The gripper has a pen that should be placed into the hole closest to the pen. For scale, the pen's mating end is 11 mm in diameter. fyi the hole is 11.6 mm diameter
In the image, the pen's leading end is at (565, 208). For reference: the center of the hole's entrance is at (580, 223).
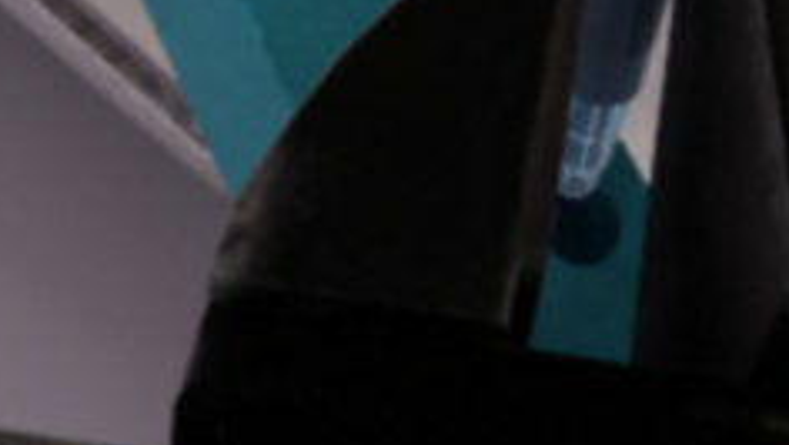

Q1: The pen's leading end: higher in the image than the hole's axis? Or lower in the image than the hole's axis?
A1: Higher
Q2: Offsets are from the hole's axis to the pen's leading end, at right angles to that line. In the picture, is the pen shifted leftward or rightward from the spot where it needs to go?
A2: It's shifted leftward.
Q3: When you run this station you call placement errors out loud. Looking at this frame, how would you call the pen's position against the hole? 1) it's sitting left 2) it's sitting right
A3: 1
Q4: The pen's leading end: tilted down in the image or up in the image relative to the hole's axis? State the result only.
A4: Down
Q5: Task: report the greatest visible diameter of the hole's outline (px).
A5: 89 px
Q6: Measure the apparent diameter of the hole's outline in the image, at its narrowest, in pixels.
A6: 80 px
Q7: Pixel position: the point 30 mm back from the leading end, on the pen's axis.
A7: (603, 55)
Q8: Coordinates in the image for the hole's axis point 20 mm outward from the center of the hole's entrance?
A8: (620, 163)
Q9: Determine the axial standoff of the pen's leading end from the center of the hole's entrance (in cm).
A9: 0.22 cm
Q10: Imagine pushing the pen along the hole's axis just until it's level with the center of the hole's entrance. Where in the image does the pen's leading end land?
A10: (561, 214)
